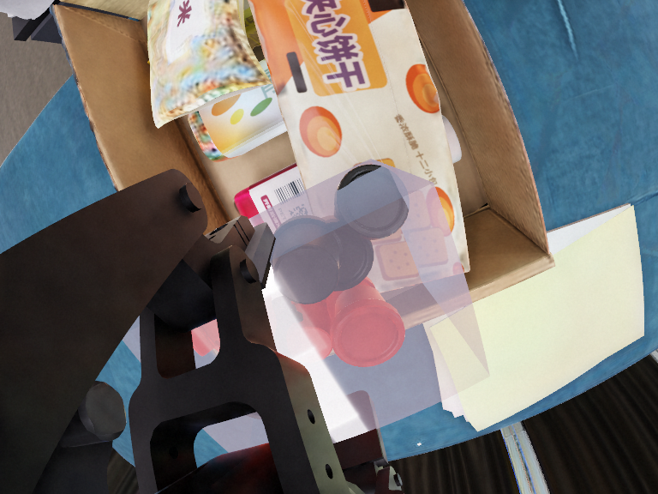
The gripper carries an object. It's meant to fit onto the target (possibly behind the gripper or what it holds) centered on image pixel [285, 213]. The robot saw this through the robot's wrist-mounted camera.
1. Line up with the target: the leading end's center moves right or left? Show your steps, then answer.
Leading end at (310, 267), target at (285, 213)
Gap along the axis ≈ 76.2 mm
Pushed straight on, it lands at (326, 227)
Its miss has a component of 40.8 px right
Scale that way ≈ 1.29 px/mm
Offset = 40.8 / 1.29 = 31.6 mm
Answer: Left

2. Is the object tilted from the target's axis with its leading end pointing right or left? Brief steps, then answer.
Leading end at (310, 267)
50 mm back along its center line: (312, 315)
If it were straight, that would be at (290, 316)
The difference has a component of 21.8 px right
At about 2.42 px/mm, that's 21.8 / 2.42 = 9.0 mm
Its tail end leans asin(9.0 / 50) = 10° that way, so its leading end points left
Answer: Left

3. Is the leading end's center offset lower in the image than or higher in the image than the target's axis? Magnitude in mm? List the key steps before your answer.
Leading end at (310, 267), target at (285, 213)
Gap along the axis ≈ 76.2 mm
Pushed straight on, it lands at (326, 227)
Its miss has a component of 13.2 px down in the image
Scale that way ≈ 1.26 px/mm
Offset = 13.2 / 1.26 = 10.5 mm
Answer: 10.5 mm lower

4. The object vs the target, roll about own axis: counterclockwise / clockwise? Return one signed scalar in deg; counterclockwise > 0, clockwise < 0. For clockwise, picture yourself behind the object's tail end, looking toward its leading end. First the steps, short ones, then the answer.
Across its leading end, its midline runs from (228, 306) to (399, 225)
Matched to the target, that would run from (227, 305) to (399, 226)
So it's rolled about 1° counterclockwise
Answer: 1

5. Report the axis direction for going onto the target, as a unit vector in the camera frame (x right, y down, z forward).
[0.11, -0.34, 0.93]

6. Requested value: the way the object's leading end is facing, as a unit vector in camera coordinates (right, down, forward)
[-0.07, -0.33, 0.94]

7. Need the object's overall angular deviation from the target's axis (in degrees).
10
